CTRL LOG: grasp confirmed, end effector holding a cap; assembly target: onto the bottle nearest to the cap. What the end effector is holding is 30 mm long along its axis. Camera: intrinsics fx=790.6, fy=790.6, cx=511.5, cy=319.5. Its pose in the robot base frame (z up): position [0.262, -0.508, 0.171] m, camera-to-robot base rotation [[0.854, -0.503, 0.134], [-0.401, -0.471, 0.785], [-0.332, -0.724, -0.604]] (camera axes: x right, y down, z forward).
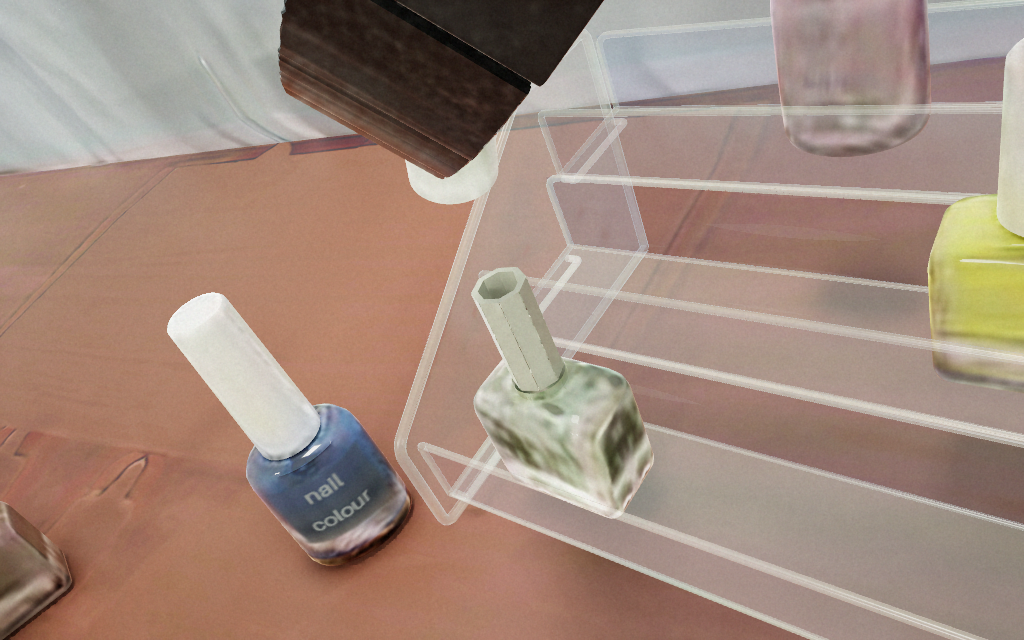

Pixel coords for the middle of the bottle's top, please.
[498, 285]
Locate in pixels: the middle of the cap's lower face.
[453, 171]
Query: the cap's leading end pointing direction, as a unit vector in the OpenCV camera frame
[0.04, 0.59, 0.80]
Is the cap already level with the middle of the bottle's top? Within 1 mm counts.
No
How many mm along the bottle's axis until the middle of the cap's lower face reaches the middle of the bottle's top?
31 mm
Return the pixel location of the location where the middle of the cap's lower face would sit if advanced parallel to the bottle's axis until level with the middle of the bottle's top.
[510, 297]
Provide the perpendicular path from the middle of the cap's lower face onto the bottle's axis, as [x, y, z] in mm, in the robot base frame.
[-0.1, 6.1, 0.0]
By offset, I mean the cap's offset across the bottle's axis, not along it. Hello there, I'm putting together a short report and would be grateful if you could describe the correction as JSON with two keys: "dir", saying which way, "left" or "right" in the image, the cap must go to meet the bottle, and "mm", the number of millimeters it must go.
{"dir": "left", "mm": 1}
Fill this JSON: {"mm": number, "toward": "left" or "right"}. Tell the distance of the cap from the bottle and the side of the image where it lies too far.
{"mm": 1, "toward": "right"}
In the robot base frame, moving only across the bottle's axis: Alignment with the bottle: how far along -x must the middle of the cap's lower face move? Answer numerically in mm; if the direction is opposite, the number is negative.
0
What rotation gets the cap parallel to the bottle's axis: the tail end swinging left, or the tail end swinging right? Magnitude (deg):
Left, 12°
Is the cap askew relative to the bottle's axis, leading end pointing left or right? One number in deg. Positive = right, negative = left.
-12
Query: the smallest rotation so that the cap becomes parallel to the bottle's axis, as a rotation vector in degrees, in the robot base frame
[-20, -9, 0]
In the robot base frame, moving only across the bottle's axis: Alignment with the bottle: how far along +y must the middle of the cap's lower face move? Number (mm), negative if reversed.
6
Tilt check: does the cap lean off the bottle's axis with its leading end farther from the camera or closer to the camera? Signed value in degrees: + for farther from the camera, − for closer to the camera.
18
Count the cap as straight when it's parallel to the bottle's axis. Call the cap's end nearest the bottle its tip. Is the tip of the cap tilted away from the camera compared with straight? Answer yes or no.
yes
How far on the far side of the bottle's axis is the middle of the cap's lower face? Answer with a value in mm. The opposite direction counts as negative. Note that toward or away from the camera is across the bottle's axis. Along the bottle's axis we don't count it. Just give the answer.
-6
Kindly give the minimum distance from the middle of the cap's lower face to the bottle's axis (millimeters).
6 mm
